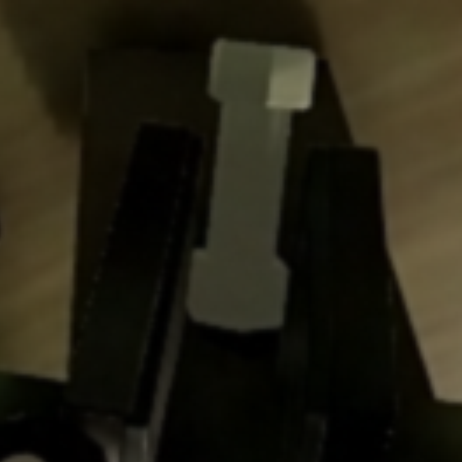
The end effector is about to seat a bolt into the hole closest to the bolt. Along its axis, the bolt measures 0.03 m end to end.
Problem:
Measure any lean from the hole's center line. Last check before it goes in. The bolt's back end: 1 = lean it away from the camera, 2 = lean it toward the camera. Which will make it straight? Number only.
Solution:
2

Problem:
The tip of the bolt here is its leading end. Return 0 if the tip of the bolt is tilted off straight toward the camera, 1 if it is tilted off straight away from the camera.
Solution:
0

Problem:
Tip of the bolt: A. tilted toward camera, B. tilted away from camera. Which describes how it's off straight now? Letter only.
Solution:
A

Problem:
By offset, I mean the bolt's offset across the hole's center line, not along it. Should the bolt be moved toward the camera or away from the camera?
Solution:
away from the camera

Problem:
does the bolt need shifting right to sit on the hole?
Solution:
yes

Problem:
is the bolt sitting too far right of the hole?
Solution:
no
